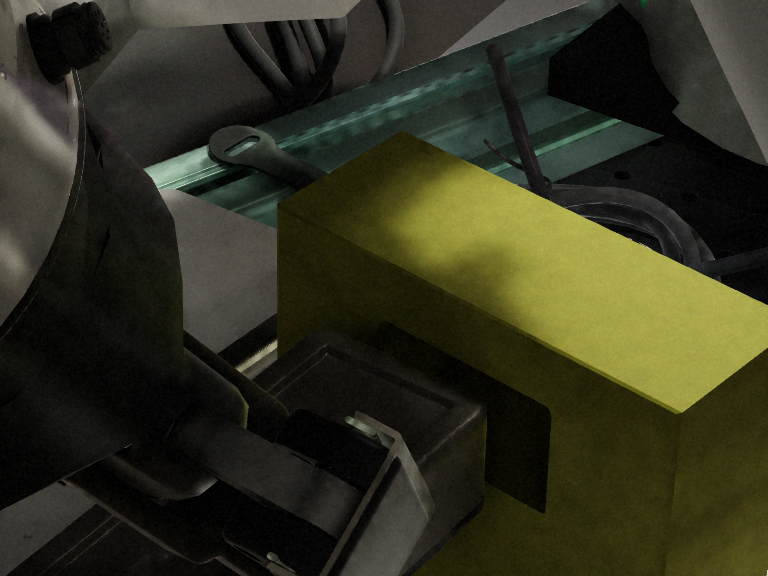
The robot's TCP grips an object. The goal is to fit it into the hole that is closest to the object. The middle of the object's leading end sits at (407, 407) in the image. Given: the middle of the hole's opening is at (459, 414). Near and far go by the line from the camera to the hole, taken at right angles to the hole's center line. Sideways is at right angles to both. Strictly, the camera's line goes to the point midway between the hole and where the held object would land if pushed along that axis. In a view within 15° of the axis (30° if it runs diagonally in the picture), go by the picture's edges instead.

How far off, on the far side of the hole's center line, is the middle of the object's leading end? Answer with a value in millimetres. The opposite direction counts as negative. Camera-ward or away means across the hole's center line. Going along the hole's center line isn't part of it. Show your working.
Leading end at (407, 407), hole at (459, 414)
Gap along the axis ≈ 3.8 mm
Pushed straight in, it lands at (418, 399)
Its miss has a component of 25.8 px farther from the camera
Scale that way ≈ 2.68 px/mm
Offset = 25.8 / 2.68 = 9.6 mm
Final answer: 9.6
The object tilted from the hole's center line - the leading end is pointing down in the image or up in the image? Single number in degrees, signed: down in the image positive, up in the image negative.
-5
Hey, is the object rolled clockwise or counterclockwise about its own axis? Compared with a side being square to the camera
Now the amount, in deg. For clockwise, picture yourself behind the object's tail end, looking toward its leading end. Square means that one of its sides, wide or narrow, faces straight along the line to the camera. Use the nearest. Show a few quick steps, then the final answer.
Across its leading end, its midline runs from (330, 372) to (487, 444)
Square to the camera, that would run from (344, 334) to (470, 480)
So it's rolled about 36° counterclockwise
Final answer: counterclockwise, 36°
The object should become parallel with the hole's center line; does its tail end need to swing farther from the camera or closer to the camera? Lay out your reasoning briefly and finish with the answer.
If it were straight, the object would be seen about 53° from end-on
It's seen about 51° from end-on
Its tail end leans 53 - 51 = 2° closer to the camera, so its leading end points farther from the camera
Final answer: farther
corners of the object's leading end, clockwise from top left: (329, 322), (489, 394), (485, 492), (330, 419)
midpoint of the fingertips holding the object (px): (267, 536)
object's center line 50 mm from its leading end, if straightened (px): (257, 510)
